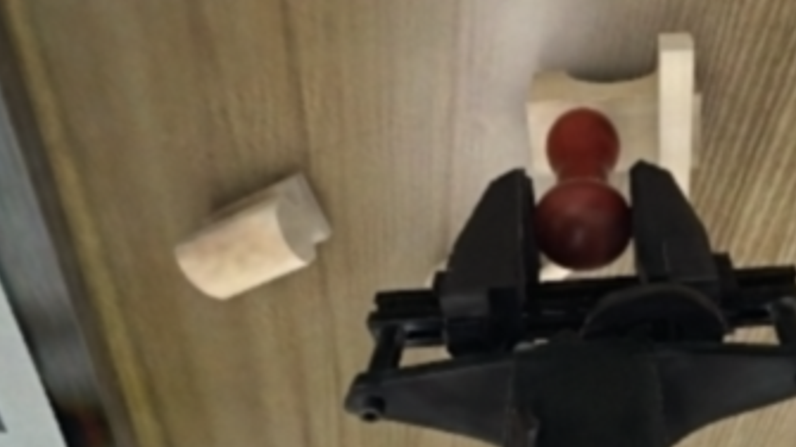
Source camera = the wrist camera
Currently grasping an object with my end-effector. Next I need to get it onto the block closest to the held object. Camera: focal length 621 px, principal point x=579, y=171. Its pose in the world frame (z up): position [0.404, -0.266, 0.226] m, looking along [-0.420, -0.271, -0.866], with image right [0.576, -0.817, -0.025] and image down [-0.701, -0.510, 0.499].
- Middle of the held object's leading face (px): x=583, y=136
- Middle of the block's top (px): x=592, y=137
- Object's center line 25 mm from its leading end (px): x=582, y=178
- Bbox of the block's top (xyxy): [525, 95, 656, 176]
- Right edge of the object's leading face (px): x=616, y=136
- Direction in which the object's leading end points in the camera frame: [0.01, -0.56, 0.83]
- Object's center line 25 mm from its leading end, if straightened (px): x=581, y=173
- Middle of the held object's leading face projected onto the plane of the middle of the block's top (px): x=583, y=124
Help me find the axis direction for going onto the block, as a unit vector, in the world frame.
[0.00, 0.00, -1.00]
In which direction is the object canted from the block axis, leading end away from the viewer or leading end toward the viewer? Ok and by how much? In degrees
4° toward
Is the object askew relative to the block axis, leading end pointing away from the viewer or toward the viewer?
Toward
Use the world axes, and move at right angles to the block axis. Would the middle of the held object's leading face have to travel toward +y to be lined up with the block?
No
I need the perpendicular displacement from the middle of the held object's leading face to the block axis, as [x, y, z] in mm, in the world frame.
[-2.4, -5.6, 0.0]
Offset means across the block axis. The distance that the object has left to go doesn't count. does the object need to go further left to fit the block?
no
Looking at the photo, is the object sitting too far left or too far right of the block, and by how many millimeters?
Too far left, 3.3 mm
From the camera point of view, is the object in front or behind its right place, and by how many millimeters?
In front, 5.2 mm
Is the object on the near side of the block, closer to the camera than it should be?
Yes
